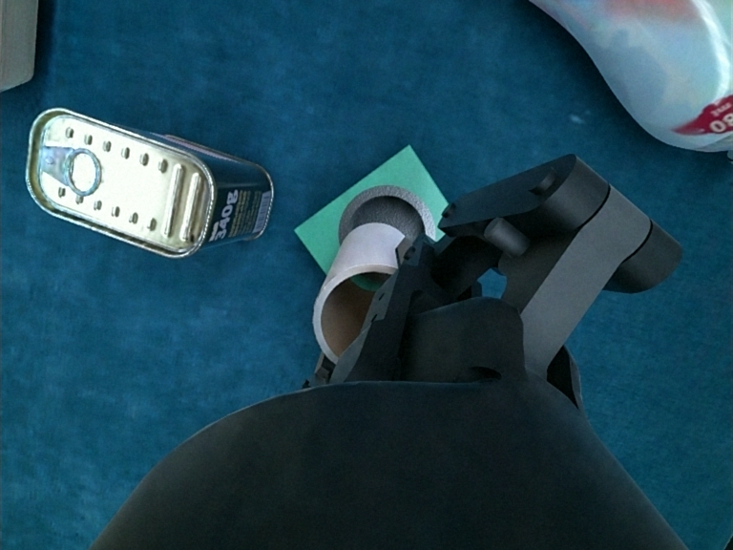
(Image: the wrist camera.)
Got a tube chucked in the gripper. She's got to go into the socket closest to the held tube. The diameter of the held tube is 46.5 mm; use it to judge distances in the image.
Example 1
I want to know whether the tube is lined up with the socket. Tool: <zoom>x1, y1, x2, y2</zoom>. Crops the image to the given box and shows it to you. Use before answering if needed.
<zoom>280, 180, 470, 370</zoom>
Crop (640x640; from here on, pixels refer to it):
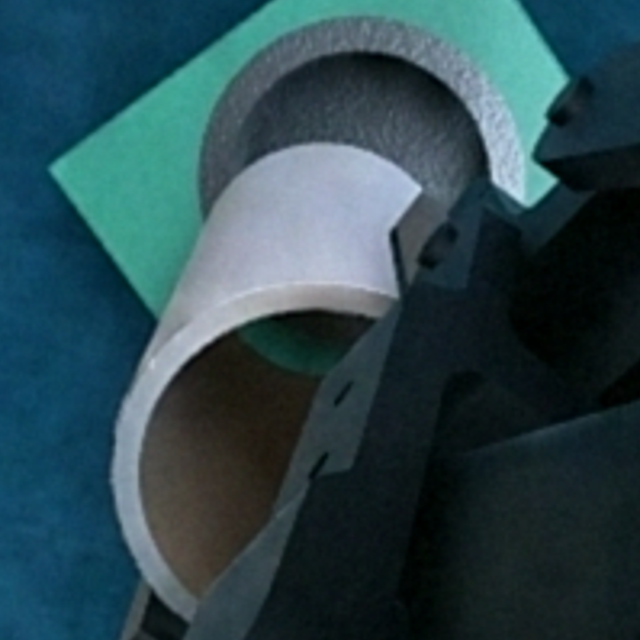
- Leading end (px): x=324, y=270
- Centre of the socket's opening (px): x=359, y=185
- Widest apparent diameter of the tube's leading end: 253 px
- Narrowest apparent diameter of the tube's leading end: 245 px
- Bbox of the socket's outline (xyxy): [229, 50, 492, 315]
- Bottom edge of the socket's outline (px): x=358, y=315
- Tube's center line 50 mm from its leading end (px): x=322, y=354
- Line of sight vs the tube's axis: 14 degrees
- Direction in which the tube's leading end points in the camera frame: [0.03, -0.28, 0.96]
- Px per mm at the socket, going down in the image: 5.4
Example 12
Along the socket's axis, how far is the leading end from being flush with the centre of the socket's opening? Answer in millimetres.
Unclear when looking along the axis: roughly 0 to 17 mm. A look from the side would help.
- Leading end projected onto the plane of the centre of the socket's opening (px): x=326, y=264
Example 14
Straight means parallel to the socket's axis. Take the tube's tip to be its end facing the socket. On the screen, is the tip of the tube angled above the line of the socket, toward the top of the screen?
Yes
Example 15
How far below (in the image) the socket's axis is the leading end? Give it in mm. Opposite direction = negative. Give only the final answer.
14.9
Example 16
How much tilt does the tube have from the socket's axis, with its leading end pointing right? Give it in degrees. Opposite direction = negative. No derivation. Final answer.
-3
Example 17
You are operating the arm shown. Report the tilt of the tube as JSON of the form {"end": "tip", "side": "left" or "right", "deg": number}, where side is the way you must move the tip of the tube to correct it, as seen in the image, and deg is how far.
{"end": "tip", "side": "right", "deg": 3}
